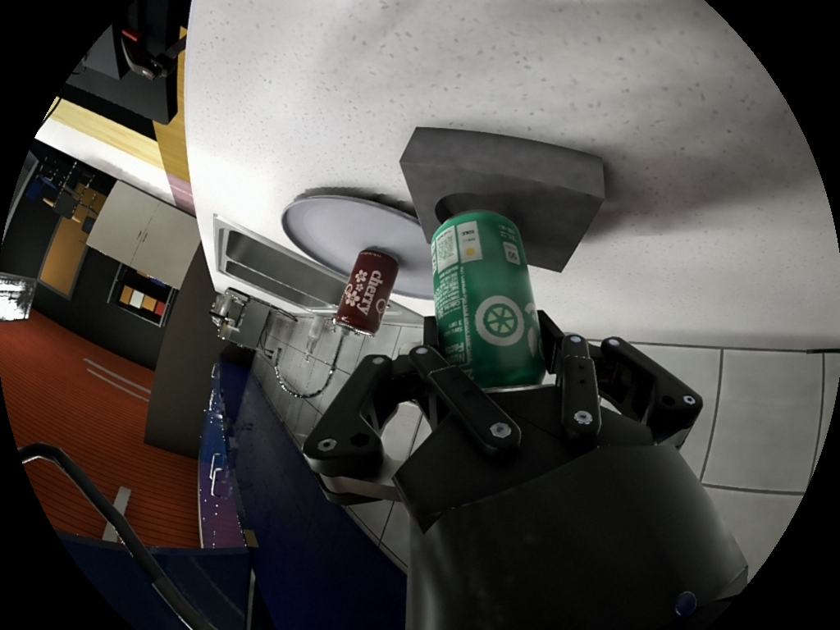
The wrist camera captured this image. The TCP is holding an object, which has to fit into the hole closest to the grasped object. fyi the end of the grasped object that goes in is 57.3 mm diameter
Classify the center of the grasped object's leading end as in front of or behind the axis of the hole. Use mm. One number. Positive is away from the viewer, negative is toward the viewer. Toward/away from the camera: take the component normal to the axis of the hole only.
-0.3
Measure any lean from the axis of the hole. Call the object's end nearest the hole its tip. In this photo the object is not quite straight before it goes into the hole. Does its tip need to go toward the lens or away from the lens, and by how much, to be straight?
Toward the lens, 9.0°
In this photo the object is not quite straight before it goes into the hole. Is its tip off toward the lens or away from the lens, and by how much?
Away from the lens, 9.0°
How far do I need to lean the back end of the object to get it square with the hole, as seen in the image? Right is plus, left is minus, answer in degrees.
-18.5°
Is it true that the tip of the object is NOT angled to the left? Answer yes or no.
no
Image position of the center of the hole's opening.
x=476, y=220
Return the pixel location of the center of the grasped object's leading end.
x=474, y=232
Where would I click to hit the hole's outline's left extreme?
x=434, y=210
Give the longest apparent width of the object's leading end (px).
71
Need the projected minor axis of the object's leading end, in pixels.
43
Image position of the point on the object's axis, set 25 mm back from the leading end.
x=479, y=264
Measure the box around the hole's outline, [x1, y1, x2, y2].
[435, 192, 519, 243]
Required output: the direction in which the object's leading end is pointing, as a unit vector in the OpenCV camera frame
[-0.03, -0.93, 0.37]
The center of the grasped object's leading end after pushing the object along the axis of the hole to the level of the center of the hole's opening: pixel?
x=477, y=220
